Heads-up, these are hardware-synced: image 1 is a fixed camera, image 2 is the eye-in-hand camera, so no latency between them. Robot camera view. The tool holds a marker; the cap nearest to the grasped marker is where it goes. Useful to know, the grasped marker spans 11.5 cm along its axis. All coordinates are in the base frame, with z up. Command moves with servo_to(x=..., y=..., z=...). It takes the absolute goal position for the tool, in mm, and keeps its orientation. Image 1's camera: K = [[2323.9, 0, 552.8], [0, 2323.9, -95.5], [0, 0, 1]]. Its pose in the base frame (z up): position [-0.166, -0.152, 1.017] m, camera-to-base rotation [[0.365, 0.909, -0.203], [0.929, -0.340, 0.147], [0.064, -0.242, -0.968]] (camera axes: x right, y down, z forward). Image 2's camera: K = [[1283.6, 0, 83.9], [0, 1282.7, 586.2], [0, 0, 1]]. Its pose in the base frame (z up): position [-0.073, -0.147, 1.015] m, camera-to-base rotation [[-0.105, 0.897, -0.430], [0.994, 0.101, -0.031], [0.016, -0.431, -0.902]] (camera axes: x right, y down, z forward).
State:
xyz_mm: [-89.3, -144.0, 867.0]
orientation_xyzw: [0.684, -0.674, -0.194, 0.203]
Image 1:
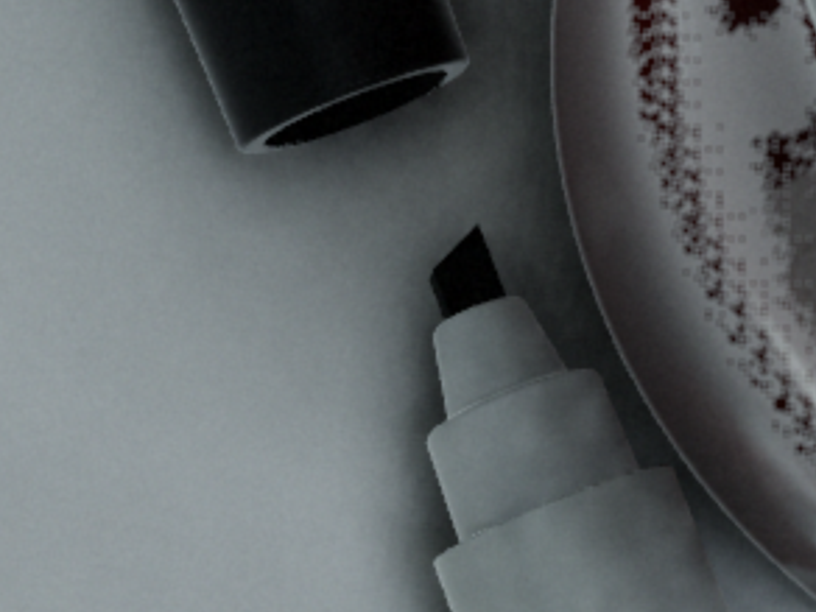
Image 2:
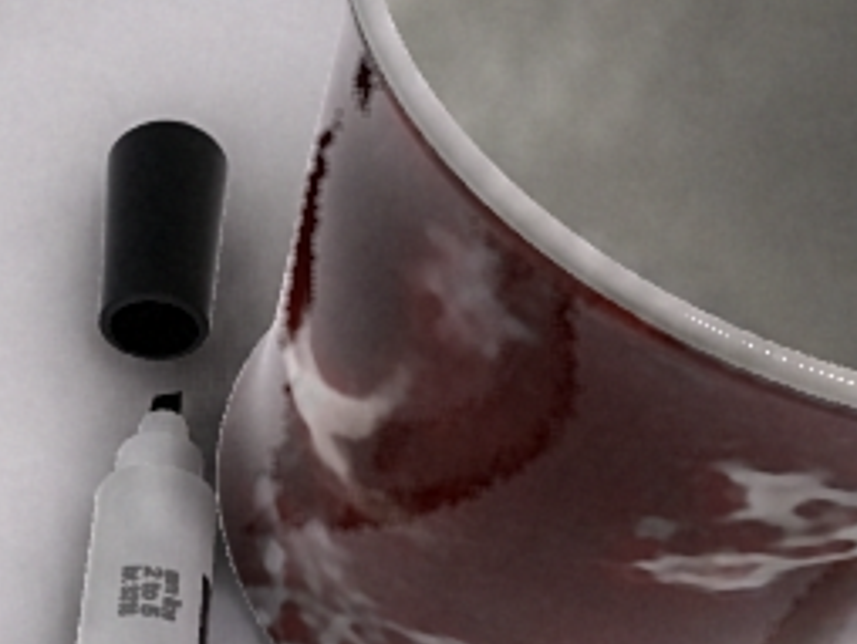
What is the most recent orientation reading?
[0.684, -0.674, -0.194, 0.203]

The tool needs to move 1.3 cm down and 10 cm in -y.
servo_to(x=-89.3, y=-244.0, z=854.0)
